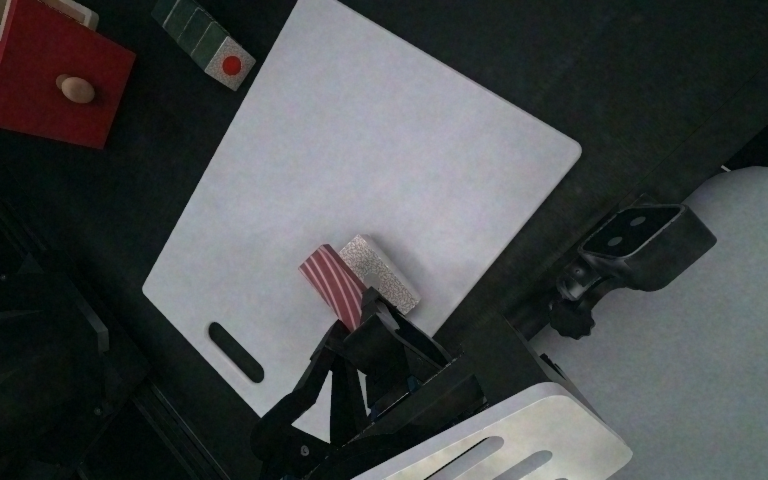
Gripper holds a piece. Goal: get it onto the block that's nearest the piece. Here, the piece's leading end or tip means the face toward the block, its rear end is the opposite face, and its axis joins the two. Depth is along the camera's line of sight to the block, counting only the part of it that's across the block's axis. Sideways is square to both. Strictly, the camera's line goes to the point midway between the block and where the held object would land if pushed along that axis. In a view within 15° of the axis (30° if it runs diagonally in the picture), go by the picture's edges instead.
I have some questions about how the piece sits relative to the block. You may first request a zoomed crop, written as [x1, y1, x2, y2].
[290, 190, 450, 350]
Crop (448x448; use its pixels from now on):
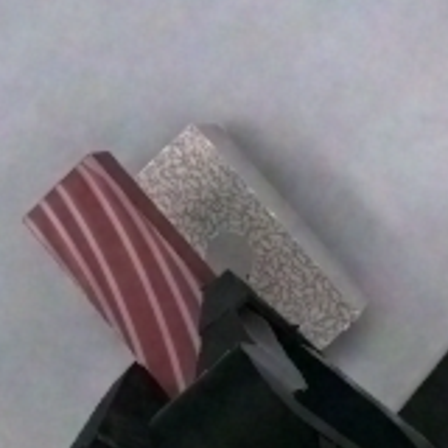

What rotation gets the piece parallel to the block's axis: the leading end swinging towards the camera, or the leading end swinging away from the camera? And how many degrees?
0°

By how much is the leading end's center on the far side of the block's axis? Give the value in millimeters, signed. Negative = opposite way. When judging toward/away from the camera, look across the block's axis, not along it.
4.4
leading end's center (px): [174, 298]
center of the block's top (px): [228, 257]
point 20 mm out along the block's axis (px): [204, 271]
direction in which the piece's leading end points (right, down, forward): [0.26, -0.03, 0.96]
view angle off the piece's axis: 25°
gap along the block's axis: 33.7 mm
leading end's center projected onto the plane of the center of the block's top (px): [219, 271]
